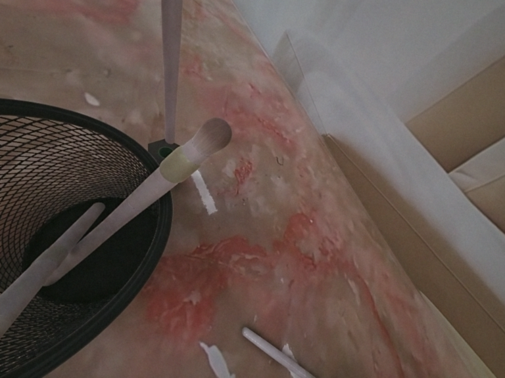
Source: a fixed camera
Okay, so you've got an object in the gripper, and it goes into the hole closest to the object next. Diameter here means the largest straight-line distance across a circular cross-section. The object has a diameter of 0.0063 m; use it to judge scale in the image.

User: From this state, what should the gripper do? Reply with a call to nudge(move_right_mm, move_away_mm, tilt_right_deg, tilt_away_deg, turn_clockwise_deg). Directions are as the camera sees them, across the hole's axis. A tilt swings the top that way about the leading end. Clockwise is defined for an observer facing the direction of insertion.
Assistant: nudge(-2.2, 3.5, 0, 0, 0)
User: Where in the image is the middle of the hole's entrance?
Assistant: (166, 152)
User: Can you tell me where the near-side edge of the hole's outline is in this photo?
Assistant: (166, 158)
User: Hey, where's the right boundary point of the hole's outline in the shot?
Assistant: (173, 153)
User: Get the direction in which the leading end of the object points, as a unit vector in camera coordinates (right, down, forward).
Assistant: [-0.45, 0.37, 0.81]
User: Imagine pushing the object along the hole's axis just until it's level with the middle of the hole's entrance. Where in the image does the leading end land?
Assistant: (169, 156)
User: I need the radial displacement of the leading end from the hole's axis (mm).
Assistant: 4
